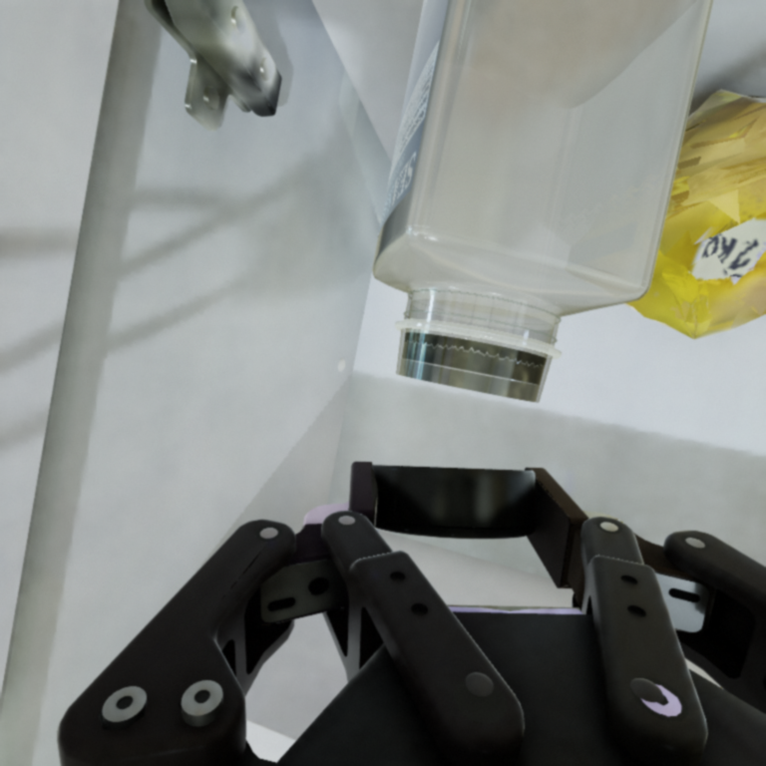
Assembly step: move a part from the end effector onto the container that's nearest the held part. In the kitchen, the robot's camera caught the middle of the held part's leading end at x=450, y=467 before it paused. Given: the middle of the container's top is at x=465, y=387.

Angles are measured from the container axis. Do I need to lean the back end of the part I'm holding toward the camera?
No.

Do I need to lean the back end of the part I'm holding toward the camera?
No.

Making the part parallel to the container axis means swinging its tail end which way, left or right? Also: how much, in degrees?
Left, 11 degrees

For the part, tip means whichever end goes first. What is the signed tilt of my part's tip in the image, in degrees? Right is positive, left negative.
-11°

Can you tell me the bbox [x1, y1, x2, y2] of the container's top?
[395, 373, 539, 402]

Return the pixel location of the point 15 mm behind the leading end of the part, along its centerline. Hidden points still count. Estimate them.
x=449, y=513

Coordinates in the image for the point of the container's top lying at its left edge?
x=395, y=373

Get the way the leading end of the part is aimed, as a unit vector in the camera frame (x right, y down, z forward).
[0.04, -0.98, 0.17]

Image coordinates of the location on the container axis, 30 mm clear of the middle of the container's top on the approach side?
x=448, y=473

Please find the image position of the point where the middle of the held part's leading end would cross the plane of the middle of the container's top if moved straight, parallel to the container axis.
x=466, y=388
